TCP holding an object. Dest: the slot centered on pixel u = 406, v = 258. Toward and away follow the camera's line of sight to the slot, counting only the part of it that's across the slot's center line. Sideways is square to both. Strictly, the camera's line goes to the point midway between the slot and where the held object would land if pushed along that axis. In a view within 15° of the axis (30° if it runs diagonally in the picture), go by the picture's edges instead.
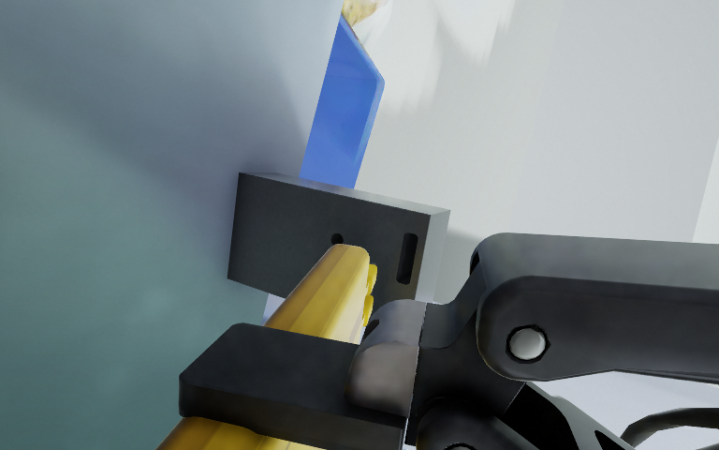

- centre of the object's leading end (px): (371, 283)
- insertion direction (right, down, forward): [0.44, -0.09, 0.90]
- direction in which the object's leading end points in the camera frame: [0.17, -0.21, 0.96]
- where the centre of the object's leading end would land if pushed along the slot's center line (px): (380, 279)
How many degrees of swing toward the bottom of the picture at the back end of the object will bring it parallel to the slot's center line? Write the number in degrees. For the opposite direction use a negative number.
-13
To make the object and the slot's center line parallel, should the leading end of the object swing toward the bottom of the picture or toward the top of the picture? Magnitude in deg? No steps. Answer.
13 deg down
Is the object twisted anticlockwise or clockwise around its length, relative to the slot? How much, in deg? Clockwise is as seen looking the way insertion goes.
2 deg anticlockwise
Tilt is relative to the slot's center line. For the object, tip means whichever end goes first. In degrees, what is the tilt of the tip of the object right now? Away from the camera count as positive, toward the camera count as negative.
+11°
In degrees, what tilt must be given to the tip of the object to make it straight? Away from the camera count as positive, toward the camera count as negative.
-11°
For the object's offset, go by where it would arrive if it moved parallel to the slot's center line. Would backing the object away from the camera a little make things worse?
Yes
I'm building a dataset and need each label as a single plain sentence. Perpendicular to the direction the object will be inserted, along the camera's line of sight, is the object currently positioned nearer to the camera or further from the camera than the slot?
It is positioned further from the camera.
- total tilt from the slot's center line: 17 deg
